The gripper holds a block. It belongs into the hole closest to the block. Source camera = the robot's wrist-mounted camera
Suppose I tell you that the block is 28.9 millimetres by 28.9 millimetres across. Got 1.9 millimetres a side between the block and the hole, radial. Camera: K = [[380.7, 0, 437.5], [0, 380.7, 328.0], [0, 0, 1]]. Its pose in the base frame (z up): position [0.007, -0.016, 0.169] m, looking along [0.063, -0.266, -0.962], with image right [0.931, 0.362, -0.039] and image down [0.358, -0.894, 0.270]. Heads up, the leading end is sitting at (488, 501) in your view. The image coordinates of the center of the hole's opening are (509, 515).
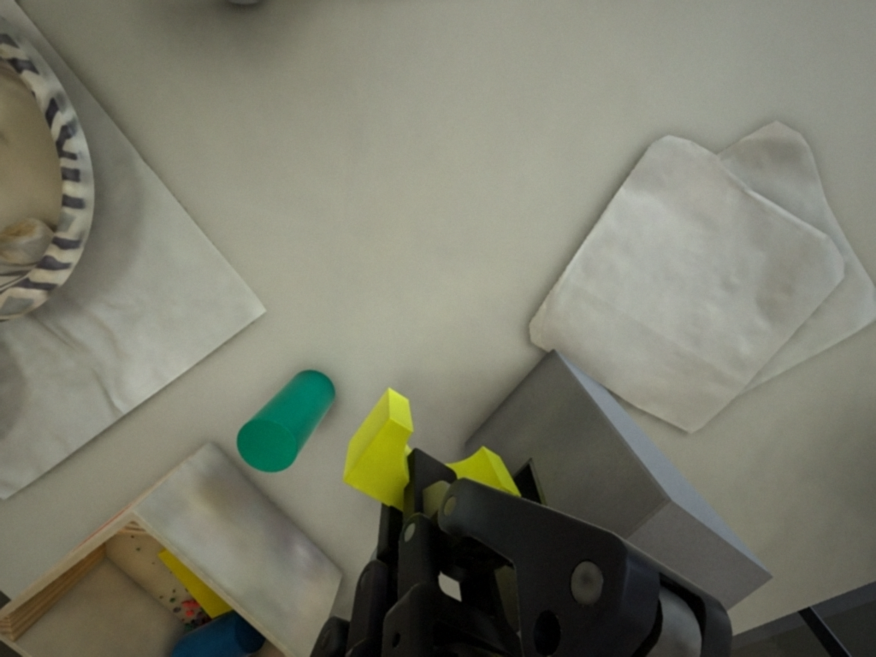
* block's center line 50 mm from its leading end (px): (390, 443)
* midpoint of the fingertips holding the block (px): (419, 475)
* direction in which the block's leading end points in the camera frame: [0.80, 0.55, 0.23]
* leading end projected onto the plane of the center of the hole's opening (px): (501, 509)
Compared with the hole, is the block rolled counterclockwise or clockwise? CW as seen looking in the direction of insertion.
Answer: counterclockwise
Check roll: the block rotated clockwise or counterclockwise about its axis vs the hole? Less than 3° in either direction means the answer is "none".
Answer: counterclockwise
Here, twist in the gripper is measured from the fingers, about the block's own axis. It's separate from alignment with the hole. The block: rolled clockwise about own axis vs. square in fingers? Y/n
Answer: no
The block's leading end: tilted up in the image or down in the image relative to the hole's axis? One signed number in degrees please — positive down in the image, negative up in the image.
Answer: -4
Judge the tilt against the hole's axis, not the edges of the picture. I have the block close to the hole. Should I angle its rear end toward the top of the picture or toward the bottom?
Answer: Top
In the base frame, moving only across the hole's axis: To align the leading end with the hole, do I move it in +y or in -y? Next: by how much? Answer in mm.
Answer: +y, 4.0 mm
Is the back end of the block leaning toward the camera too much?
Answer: Yes
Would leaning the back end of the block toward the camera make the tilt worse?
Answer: Yes
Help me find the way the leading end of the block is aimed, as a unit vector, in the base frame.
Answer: [0.96, -0.27, -0.11]
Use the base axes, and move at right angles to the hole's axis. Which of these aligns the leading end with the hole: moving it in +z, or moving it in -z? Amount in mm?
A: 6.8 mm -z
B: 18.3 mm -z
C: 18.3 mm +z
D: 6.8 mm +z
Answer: D
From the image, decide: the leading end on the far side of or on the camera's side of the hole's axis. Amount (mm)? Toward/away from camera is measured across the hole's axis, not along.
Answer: far side, 8.0 mm
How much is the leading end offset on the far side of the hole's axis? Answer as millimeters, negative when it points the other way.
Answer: 8.0
